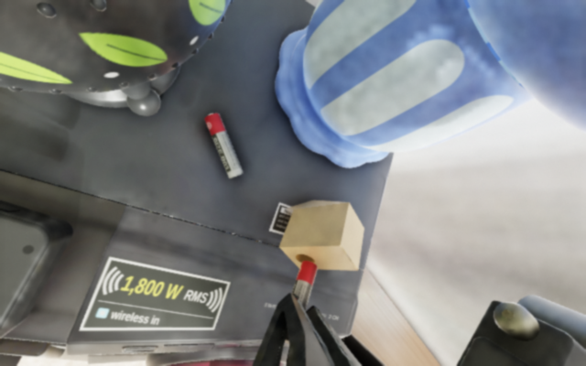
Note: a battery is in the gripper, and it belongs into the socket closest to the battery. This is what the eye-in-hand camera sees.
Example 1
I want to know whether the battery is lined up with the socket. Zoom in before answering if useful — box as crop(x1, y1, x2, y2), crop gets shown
crop(270, 220, 370, 320)
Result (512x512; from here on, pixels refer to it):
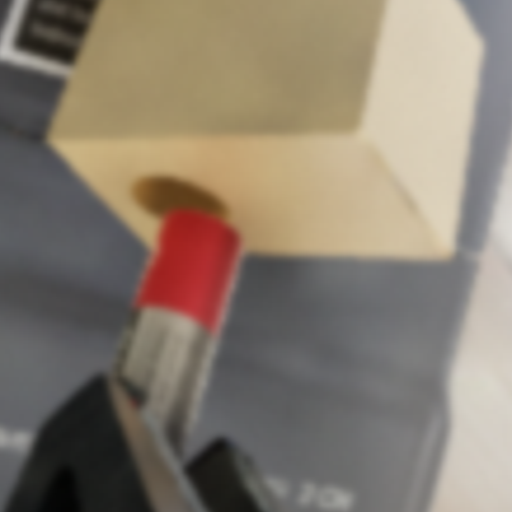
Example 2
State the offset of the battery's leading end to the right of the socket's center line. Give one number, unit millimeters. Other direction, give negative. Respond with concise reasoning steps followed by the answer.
Leading end at (207, 220), socket at (180, 204)
Gap along the axis ≈ 0.6 mm
Pushed straight in, it lands at (208, 215)
Its miss has a component of 30.4 px to the right
Scale that way ≈ 8.26 px/mm
Offset = 30.4 / 8.26 = 3.7 mm
So: 3.7
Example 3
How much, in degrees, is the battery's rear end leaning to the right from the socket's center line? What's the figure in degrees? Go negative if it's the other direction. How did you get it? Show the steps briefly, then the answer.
Leading end at (207, 220)
20 mm back along its center line: (156, 380)
If it were straight, that would be at (161, 381)
The difference has a component of 4.0 px to the left
At about 9.06 px/mm, that's 4.0 / 9.06 = 0.4 mm
Its rear end leans asin(0.4 / 20) = 1° that way, so its leading end points to the right
So: -1
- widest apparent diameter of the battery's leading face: 82 px
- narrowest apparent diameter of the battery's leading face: 34 px
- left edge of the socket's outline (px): (130, 187)
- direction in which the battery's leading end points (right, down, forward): [0.33, -0.70, 0.63]
